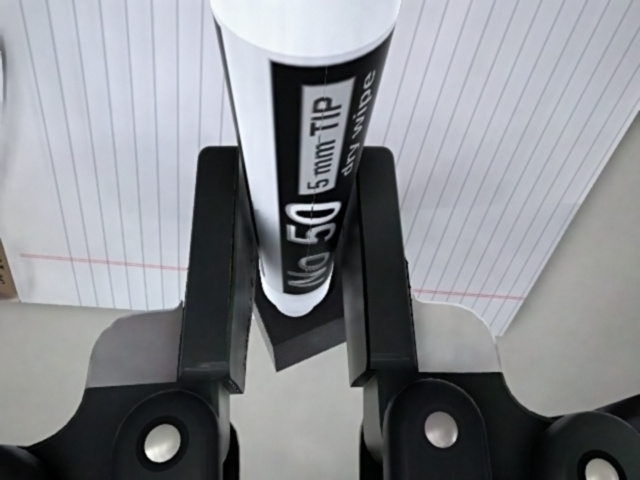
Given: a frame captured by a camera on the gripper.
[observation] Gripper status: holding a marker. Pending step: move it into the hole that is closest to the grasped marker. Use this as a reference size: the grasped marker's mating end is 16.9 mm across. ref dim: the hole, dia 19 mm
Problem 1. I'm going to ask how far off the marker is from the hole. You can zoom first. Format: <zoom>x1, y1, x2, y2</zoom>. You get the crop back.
<zoom>130, 190, 410, 470</zoom>
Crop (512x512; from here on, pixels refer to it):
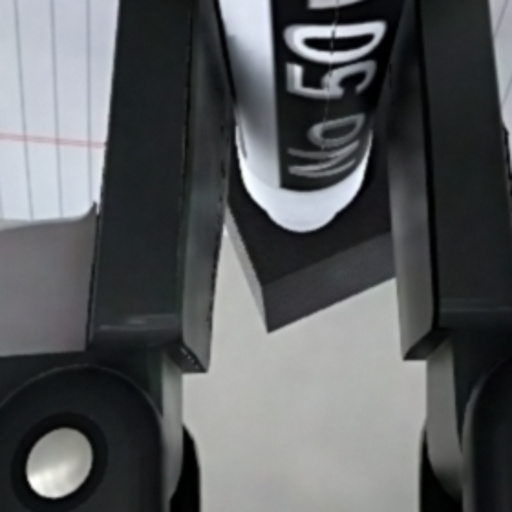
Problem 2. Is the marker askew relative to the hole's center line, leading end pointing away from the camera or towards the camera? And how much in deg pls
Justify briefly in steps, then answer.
Leading end at (302, 192)
50 mm back along its center line: (308, 20)
If it were straight, that would be at (307, 16)
The difference has a component of 3.9 px towards the camera
At about 8.93 px/mm, that's 3.9 / 8.93 = 0.4 mm
Its rear end leans asin(0.4 / 50) = 0° that way
So: 0°
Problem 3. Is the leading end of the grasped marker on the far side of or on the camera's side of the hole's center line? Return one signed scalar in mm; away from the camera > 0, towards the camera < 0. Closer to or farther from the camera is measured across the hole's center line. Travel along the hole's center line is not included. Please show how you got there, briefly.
Leading end at (302, 192), hole at (322, 152)
Gap along the axis ≈ 9.0 mm
Pushed straight in, it lands at (301, 211)
Its miss has a component of 60.1 px towards the camera
Scale that way ≈ 5.78 px/mm
Offset = 60.1 / 5.78 = 10.4 mm
So: -10.4
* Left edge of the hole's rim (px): (265, 149)
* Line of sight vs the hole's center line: 22°
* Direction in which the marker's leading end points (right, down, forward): [-0.06, 0.44, 0.90]
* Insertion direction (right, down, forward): [-0.06, 0.45, 0.89]
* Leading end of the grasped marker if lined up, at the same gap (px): (324, 130)
